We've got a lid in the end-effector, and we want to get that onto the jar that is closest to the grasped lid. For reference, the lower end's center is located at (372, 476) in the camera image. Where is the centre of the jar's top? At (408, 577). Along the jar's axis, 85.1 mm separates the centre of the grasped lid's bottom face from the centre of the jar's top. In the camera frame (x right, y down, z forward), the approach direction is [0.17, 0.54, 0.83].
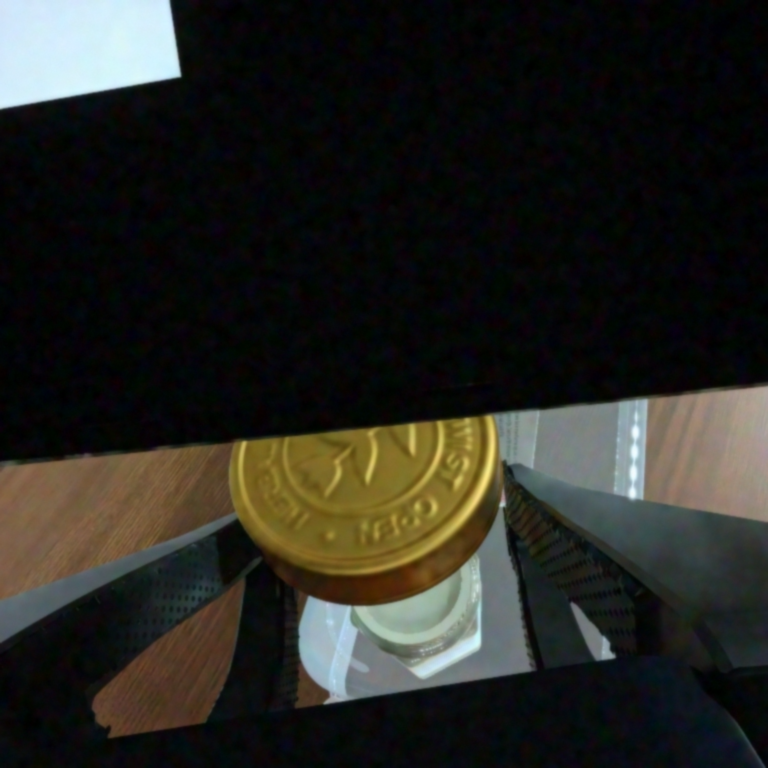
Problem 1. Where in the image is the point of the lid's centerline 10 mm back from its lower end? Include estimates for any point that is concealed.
(359, 441)

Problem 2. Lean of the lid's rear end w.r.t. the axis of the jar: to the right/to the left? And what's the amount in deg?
0°

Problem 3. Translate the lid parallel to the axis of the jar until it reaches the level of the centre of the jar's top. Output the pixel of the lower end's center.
(429, 597)

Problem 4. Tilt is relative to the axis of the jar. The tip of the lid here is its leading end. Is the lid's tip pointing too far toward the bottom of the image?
Yes

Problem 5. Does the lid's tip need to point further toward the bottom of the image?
No

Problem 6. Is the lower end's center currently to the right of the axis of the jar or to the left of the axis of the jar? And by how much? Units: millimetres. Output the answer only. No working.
5.7 mm right

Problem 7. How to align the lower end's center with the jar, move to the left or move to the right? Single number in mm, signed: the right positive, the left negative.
-5.7

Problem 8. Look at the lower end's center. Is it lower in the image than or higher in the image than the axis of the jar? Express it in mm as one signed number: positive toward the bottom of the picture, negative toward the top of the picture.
5.9

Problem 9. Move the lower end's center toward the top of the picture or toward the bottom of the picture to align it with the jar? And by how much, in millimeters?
5.9 mm up

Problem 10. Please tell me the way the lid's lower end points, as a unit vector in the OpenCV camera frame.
[0.16, 0.63, 0.76]
